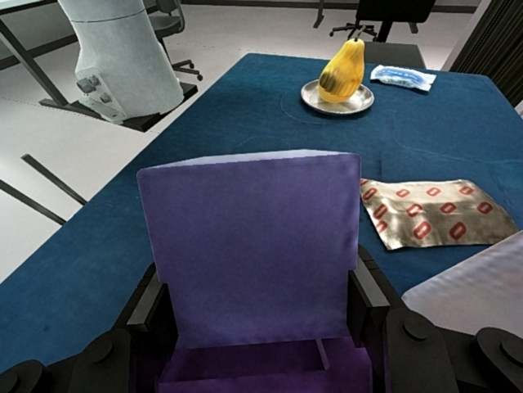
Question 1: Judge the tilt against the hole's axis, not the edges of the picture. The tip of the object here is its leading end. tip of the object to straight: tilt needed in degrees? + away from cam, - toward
-6°
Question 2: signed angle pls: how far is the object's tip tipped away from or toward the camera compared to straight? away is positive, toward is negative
+6°
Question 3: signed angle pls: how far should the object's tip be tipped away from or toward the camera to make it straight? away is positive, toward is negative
-6°
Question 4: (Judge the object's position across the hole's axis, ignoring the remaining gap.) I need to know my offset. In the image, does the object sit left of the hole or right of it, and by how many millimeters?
Right of it, 12 mm
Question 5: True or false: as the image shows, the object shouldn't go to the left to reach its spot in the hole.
False
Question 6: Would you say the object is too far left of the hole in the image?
No
